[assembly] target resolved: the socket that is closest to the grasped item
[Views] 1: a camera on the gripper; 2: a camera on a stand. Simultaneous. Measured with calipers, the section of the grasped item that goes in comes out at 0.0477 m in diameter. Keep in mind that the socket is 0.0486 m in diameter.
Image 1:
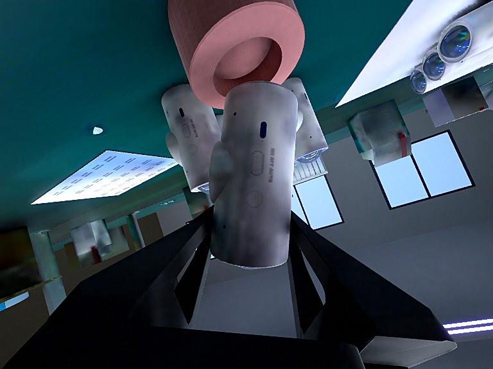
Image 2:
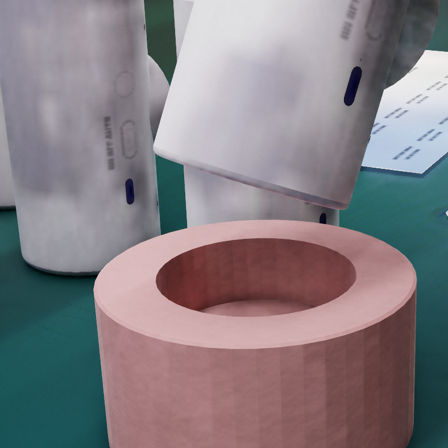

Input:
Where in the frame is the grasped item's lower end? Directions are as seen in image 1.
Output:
(260, 105)
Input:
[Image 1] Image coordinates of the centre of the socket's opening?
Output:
(247, 73)
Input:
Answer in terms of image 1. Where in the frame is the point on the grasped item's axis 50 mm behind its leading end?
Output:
(254, 178)
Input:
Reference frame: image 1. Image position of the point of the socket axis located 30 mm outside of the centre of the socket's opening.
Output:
(262, 113)
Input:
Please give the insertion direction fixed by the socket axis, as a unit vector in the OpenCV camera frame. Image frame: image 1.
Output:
[-0.34, -0.94, 0.07]
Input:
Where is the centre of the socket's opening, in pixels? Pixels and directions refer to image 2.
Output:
(256, 274)
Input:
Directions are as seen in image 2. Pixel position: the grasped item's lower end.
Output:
(250, 182)
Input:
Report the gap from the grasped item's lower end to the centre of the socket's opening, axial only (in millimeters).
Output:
23.6 mm
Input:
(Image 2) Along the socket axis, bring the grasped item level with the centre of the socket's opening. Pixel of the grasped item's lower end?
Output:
(254, 274)
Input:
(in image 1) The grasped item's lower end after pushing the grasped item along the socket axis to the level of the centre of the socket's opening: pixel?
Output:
(248, 73)
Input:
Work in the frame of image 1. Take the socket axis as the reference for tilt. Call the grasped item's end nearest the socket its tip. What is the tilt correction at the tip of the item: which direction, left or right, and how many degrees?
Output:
Left, 24°
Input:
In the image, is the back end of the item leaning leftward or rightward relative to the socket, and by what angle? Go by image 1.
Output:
Leftward, 24°
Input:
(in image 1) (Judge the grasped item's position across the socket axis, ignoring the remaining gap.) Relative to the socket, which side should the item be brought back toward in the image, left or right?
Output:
Left
